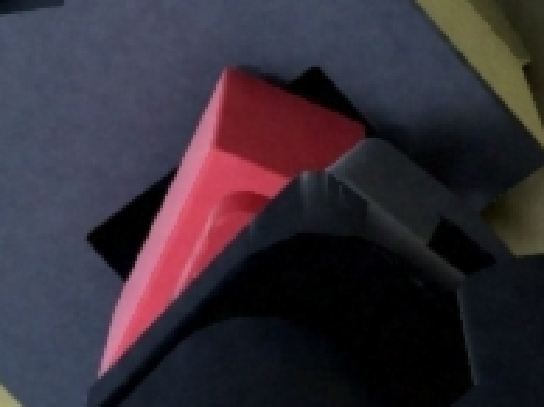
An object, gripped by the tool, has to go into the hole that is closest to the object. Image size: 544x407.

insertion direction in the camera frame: [0.11, -0.28, 0.95]
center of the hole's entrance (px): [246, 207]
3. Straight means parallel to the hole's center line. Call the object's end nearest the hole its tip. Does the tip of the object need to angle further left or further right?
Further left
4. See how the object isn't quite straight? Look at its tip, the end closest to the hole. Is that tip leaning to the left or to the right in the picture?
Right
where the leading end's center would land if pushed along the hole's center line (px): [236, 210]
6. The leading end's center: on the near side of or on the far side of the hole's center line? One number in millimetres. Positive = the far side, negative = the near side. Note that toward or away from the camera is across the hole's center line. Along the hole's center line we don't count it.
0
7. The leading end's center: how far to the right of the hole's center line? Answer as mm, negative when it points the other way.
-1
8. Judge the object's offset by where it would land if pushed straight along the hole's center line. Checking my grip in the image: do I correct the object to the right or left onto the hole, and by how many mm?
Right, 1 mm
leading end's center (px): [236, 219]
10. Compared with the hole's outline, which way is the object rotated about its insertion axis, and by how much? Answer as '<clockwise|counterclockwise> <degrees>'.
counterclockwise 27
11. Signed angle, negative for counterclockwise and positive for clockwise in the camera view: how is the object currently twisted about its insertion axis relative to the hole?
-27°
